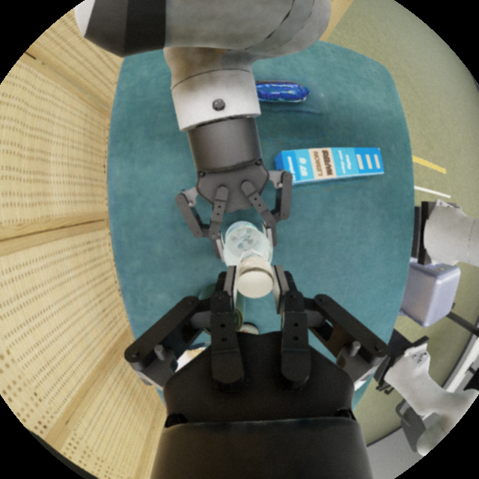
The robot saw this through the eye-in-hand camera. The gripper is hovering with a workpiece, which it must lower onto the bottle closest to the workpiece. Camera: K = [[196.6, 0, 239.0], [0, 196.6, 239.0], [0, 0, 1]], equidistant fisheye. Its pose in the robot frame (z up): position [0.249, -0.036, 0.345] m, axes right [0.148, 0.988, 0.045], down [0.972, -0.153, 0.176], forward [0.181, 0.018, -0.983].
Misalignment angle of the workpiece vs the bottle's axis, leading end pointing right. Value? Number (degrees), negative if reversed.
10

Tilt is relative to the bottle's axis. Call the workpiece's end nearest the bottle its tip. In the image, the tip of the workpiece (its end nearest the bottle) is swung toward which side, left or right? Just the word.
right

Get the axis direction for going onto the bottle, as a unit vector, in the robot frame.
[0.00, 0.00, -1.00]

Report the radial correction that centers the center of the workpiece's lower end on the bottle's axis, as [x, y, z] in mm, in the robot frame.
[-0.2, 0.1, 0.0]

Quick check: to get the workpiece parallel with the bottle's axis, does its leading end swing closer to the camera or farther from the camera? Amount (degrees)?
Farther, 16 degrees

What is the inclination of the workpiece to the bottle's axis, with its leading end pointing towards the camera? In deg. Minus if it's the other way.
16

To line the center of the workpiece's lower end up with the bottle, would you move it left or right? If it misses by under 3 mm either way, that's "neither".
neither

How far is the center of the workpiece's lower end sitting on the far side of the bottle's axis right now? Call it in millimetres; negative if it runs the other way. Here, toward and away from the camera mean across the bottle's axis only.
0.2
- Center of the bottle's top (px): (252,265)
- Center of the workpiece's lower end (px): (254,271)
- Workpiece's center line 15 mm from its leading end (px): (255,282)
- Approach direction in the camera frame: [-0.05, -0.18, 0.98]
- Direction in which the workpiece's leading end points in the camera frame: [0.03, -0.48, 0.88]

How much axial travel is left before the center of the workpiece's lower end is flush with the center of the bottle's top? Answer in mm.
Can't tell exactly from this far: probably 0 to 20 mm. A closer look would help.
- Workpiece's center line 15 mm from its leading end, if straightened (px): (256,277)
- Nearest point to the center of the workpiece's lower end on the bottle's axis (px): (254,270)
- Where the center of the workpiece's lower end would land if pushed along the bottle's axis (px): (252,265)
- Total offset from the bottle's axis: 0.2 mm
